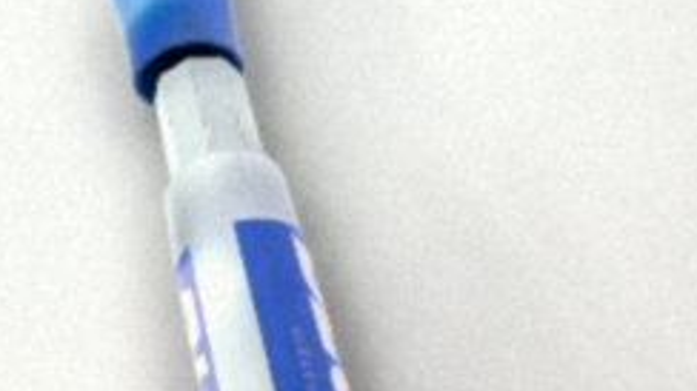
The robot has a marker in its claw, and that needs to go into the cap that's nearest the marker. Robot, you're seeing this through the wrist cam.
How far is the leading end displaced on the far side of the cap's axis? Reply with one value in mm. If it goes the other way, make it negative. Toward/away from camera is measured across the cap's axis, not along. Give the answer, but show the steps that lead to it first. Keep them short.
Leading end at [198, 88], cap at [188, 76]
Gap along the axis ≈ 1.1 mm
Pushed straight in, it lands at [197, 82]
Its miss has a component of 7.7 px away from the camera
Scale that way ≈ 4.39 px/mm
Offset = 7.7 / 4.39 = 1.8 mm
Answer: 1.8
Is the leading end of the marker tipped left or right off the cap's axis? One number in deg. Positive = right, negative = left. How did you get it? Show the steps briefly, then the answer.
Leading end at [198, 88]
30 mm back along its center line: [240, 256]
If it were straight, that would be at [238, 267]
The difference has a component of 4.0 px right
At about 7.82 px/mm, that's 4.0 / 7.82 = 0.5 mm
Its rear end leans asin(0.5 / 30) = 1° that way, so its leading end points left
Answer: -1
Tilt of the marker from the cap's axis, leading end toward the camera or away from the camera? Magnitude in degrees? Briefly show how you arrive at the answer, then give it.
If it were straight, the marker would be seen about 52° from end-on
It's seen about 47° from end-on
Its rear end leans 52 - 47 = 5° toward the camera, so its leading end points away from the camera
Answer: Away, 5 degrees
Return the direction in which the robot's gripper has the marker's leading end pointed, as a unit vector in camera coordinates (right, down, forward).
[-0.20, -0.72, 0.66]
